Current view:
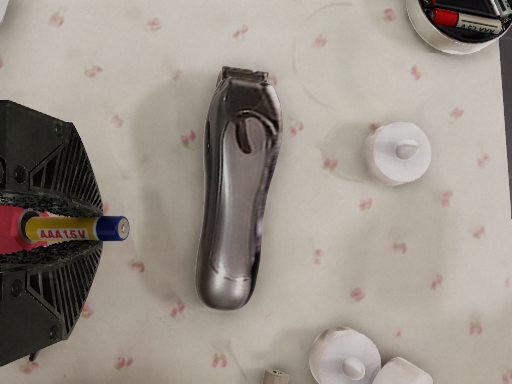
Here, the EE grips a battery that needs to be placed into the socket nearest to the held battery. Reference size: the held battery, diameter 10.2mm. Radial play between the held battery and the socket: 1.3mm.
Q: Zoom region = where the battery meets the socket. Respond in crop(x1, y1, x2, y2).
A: crop(0, 160, 130, 290)
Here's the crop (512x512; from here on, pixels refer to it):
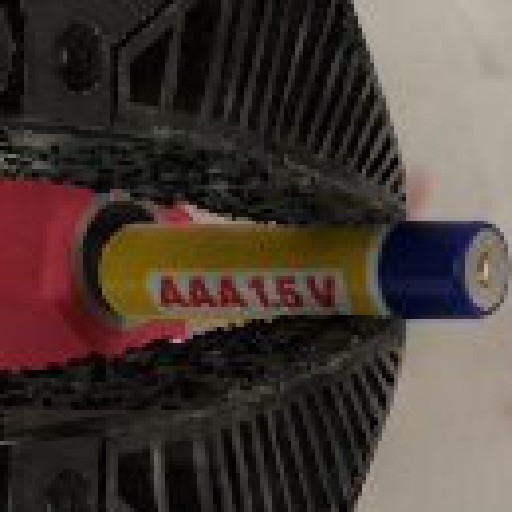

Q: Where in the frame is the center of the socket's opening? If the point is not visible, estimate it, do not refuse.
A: [125, 258]

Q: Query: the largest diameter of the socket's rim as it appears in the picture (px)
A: 116 px

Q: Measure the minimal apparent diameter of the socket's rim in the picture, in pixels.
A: 84 px

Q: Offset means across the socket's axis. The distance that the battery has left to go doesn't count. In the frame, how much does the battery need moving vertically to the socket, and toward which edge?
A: 1.4 mm, toward the top edge

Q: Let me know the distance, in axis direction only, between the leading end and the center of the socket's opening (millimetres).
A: 3.9 mm

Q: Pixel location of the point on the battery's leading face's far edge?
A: [163, 268]

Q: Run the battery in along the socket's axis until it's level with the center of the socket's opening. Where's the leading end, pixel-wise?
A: [99, 273]

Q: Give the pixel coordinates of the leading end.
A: [129, 271]

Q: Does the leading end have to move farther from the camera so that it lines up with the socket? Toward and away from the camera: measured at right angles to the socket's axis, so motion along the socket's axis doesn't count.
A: yes

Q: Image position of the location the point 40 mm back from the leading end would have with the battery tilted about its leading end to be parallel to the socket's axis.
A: [455, 245]

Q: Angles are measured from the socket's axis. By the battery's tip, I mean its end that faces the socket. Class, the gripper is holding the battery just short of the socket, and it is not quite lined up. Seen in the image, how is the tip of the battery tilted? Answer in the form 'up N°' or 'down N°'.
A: up 3°

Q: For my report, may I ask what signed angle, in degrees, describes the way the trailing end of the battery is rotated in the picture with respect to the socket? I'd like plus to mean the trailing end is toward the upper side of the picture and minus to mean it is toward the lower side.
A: -3°

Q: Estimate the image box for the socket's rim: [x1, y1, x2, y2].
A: [81, 200, 166, 316]

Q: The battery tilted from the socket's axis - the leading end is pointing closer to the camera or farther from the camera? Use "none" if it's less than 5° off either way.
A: none
